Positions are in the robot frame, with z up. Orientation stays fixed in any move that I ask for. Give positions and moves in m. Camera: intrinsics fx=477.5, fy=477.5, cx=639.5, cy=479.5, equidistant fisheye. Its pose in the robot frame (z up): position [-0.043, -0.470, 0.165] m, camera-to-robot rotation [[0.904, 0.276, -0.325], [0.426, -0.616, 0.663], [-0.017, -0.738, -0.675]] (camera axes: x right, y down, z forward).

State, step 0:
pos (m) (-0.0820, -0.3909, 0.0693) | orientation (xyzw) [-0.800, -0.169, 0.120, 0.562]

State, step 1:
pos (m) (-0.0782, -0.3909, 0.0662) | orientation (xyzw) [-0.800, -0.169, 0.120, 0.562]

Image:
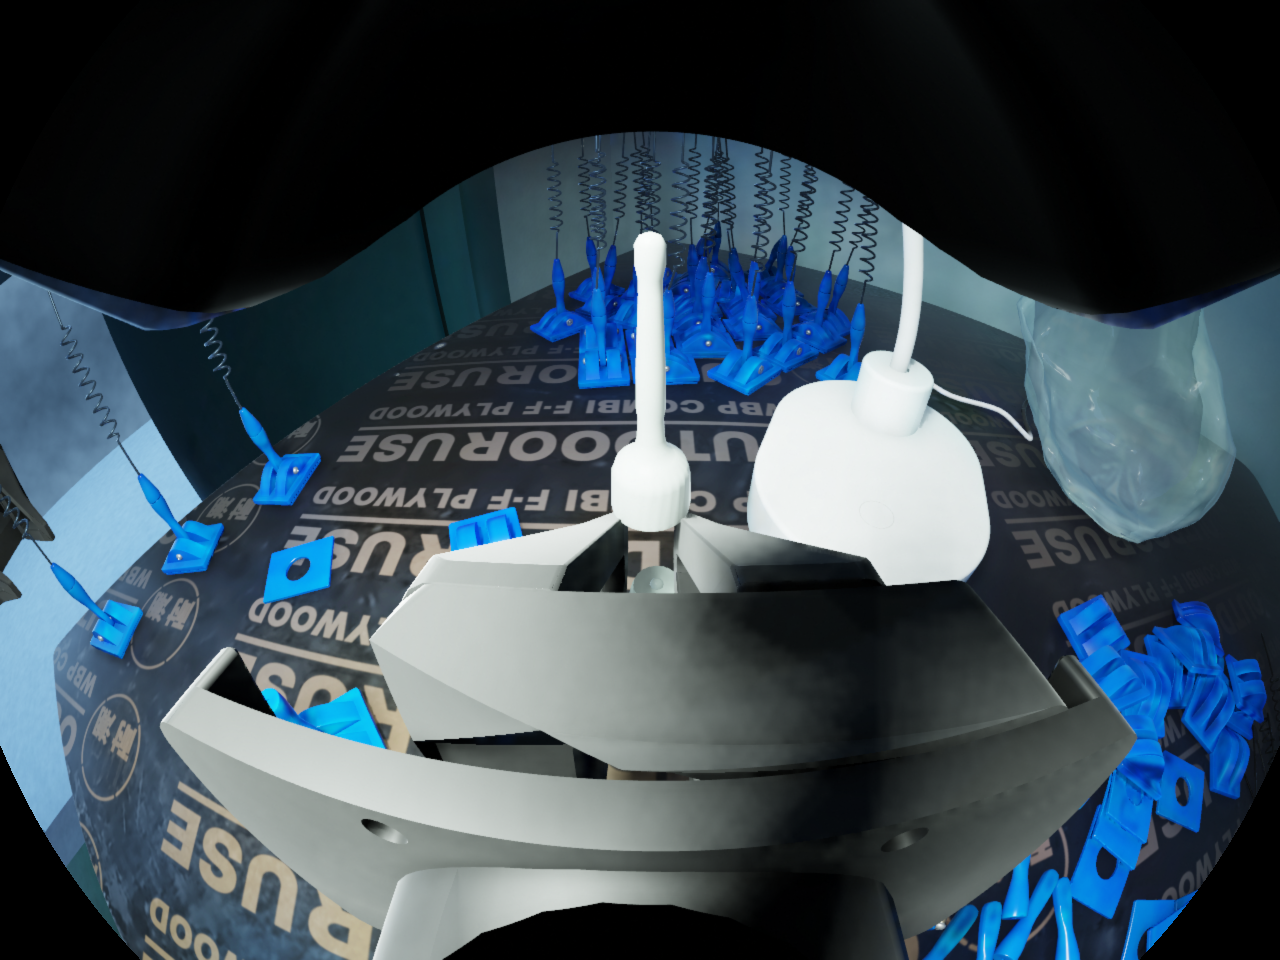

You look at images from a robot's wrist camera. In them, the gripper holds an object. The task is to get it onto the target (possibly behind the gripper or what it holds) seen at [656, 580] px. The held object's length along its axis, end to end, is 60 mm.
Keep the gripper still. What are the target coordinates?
(-0.0782, -0.3909, 0.0662)

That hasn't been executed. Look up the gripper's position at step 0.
(-0.0820, -0.3909, 0.0693)

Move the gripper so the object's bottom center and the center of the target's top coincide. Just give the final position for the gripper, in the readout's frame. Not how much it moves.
(-0.0774, -0.3883, 0.0325)
